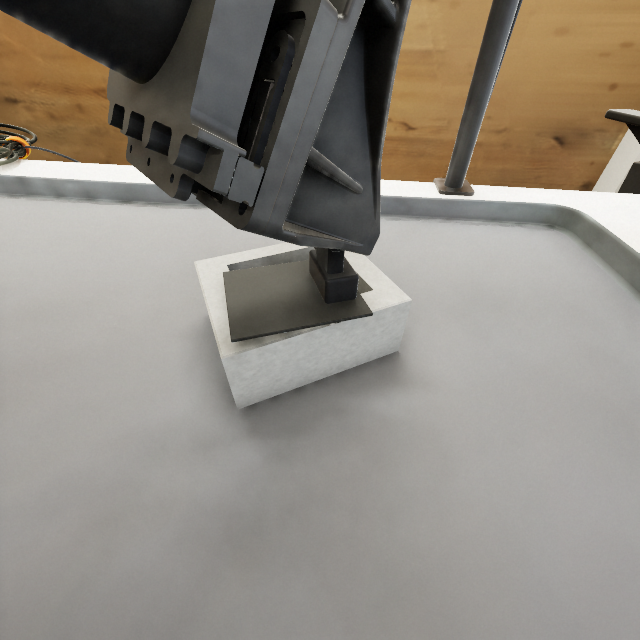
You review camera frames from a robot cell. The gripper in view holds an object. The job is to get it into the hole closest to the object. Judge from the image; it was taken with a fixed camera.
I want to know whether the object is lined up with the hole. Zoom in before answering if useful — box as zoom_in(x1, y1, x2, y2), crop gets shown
zoom_in(140, 130, 480, 470)
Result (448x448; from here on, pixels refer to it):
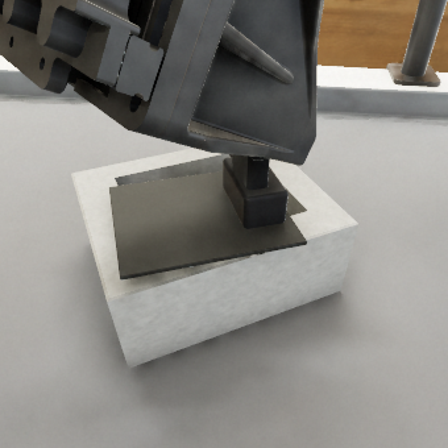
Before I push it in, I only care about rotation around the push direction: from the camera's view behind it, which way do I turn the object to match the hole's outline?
Counterclockwise
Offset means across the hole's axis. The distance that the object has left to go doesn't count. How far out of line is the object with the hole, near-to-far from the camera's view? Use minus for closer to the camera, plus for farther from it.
-20.8 mm
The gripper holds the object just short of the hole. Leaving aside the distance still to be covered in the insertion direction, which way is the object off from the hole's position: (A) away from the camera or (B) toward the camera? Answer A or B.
B
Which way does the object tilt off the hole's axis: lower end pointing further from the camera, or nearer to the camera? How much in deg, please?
nearer, 1°
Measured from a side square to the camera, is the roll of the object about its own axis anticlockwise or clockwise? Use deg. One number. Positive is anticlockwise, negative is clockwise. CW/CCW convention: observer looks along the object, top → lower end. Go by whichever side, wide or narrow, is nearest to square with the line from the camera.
11
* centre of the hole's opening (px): [206, 193]
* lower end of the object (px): [200, 215]
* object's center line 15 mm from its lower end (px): [198, 185]
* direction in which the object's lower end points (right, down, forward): [-0.02, 0.75, 0.66]
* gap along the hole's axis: 3.2 mm
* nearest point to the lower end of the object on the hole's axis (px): [206, 187]
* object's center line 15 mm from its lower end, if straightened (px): [198, 185]
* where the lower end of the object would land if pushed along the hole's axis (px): [200, 221]
